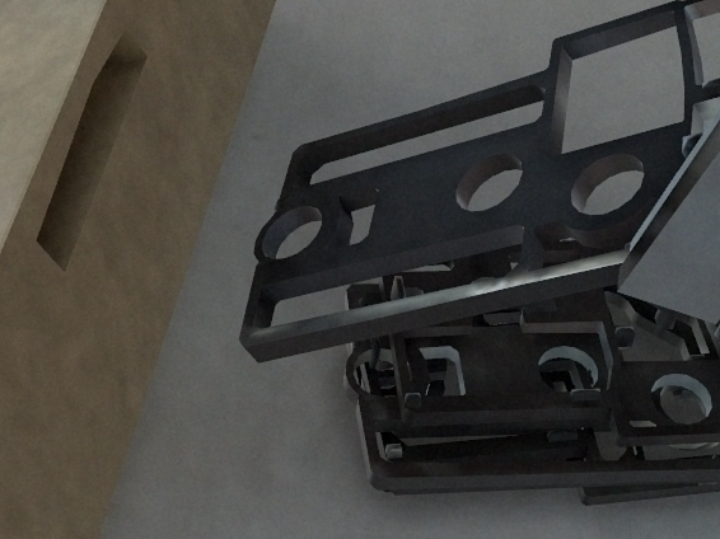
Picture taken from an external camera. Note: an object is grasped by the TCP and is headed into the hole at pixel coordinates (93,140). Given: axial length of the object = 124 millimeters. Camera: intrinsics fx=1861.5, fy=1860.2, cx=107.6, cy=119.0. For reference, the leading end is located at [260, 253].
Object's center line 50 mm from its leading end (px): [584, 168]
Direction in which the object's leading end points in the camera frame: [-0.78, 0.26, 0.57]
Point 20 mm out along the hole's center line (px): [210, 109]
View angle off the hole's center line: 54.5°
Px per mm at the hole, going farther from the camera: 4.2
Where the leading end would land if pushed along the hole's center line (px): [189, 268]
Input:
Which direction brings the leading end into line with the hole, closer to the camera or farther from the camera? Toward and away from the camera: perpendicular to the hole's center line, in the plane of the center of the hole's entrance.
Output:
Closer
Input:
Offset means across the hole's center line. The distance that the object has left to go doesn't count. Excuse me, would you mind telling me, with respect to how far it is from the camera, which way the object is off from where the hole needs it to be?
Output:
Too far from the camera
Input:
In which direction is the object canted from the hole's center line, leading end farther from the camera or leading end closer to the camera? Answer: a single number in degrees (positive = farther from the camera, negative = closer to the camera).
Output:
0.3
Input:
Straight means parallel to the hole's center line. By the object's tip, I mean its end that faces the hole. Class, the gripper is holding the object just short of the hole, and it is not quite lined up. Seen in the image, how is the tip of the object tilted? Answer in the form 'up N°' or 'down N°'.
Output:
down 2.4°
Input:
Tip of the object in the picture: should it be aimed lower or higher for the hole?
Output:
higher
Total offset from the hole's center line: 26.6 mm
